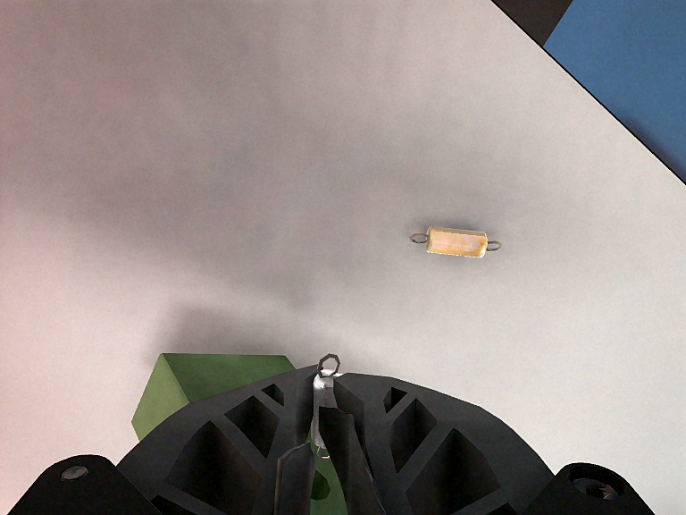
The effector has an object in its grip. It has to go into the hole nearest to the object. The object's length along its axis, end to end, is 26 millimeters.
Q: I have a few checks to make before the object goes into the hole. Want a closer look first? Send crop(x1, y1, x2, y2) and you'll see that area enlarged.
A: crop(230, 305, 440, 515)
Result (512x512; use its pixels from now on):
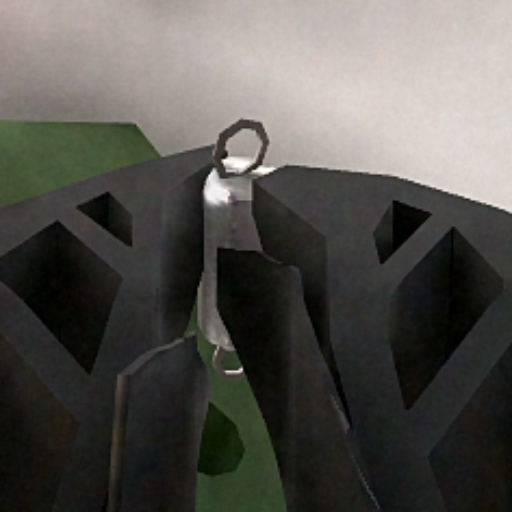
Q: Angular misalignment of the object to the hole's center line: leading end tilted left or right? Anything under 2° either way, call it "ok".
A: right
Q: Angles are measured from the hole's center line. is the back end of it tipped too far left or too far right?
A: left
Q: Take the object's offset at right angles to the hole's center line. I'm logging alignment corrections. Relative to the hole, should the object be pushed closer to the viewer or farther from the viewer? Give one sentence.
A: It should be pushed closer to the viewer.
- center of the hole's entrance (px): (196, 432)
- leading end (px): (239, 380)
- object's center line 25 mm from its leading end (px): (240, 133)
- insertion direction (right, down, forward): [-0.43, 0.86, 0.27]
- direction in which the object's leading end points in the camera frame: [-0.01, 0.96, 0.28]
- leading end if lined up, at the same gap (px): (215, 398)
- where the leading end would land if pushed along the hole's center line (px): (221, 413)
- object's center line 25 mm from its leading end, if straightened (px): (362, 161)
